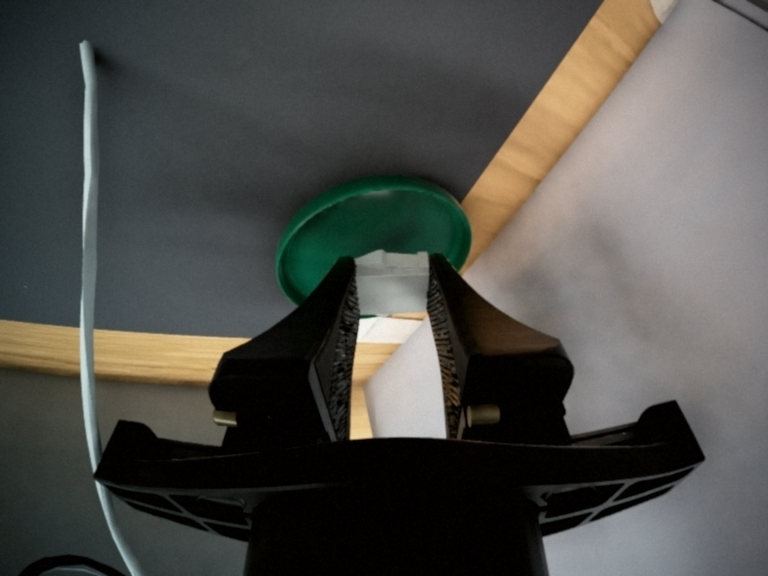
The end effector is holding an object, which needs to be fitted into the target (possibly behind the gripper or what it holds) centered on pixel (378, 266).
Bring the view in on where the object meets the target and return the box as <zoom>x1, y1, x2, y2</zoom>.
<zoom>190, 0, 570, 380</zoom>
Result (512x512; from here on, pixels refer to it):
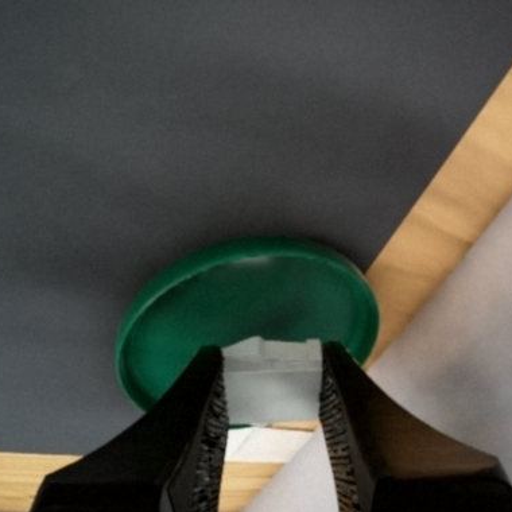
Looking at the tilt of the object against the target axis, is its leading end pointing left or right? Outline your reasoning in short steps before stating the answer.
Leading end at (270,373)
10 mm back along its center line: (271,401)
If it were straight, that would be at (279,402)
The difference has a component of 7.3 px left
At about 3.75 px/mm, that's 7.3 / 3.75 = 1.9 mm
Its back end leans asin(1.9 / 10) = 11° that way, so its leading end points right
Final answer: right
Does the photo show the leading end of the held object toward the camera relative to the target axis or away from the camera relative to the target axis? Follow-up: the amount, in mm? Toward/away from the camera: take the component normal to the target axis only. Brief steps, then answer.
Leading end at (270,373), target at (253,359)
Gap along the axis ≈ 16.8 mm
Pushed straight in, it lands at (257,329)
Its miss has a component of 27.2 px toward the camera
Scale that way ≈ 2.01 px/mm
Offset = 27.2 / 2.01 = 13.5 mm
Final answer: 13.5 mm toward
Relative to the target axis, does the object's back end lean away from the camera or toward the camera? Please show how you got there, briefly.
If it were straight, the object would be seen about 55° from end-on
It's seen about 48° from end-on
Its back end leans 55 - 48 = 7° toward the camera, so its leading end points away from the camera
Final answer: toward
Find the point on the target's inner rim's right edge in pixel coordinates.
(376,324)
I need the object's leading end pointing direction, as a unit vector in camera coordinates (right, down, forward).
[-0.01, -0.76, 0.64]
